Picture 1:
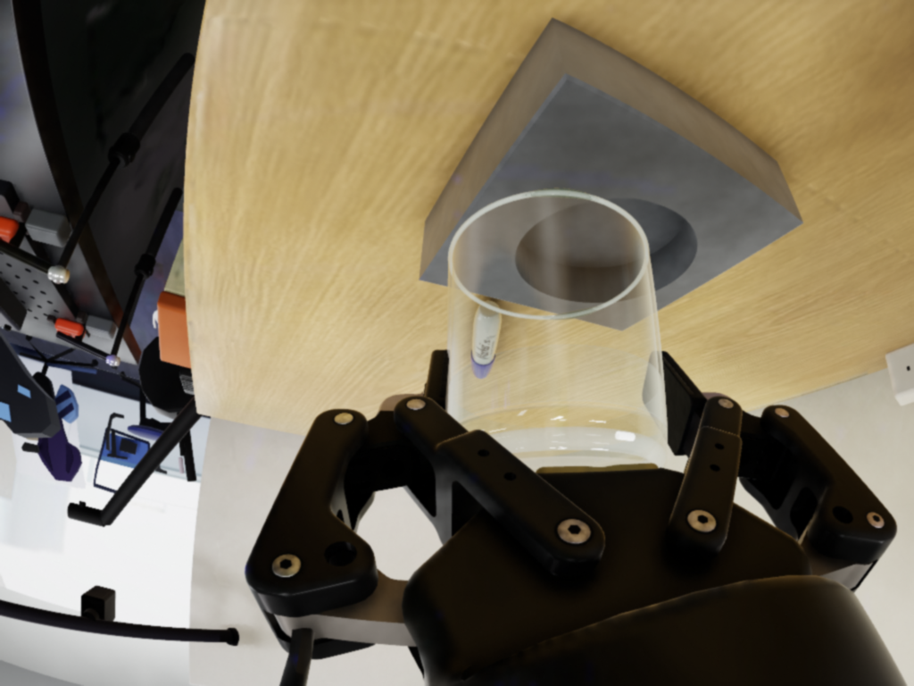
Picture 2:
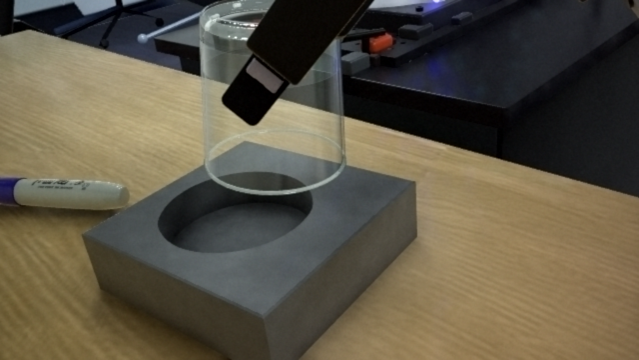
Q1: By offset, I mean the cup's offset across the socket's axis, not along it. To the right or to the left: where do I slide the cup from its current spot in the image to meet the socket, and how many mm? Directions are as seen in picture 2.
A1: To the left, 26.7 mm

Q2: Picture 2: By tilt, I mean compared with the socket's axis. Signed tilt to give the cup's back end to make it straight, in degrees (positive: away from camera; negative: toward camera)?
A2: +2°

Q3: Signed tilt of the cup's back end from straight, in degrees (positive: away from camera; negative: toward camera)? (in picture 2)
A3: -2°

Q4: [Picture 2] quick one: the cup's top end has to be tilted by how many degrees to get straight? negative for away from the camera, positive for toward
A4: -2°

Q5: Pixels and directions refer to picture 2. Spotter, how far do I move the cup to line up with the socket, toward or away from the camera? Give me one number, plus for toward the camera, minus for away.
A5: +22.0 mm

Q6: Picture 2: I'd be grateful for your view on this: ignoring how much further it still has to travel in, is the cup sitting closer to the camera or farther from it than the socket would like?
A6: farther

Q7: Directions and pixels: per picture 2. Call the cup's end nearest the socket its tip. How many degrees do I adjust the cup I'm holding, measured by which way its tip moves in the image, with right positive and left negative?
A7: 6°

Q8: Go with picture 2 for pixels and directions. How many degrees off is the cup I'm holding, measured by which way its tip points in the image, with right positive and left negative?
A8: -6°

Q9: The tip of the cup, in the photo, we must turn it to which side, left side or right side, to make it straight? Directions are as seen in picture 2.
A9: right
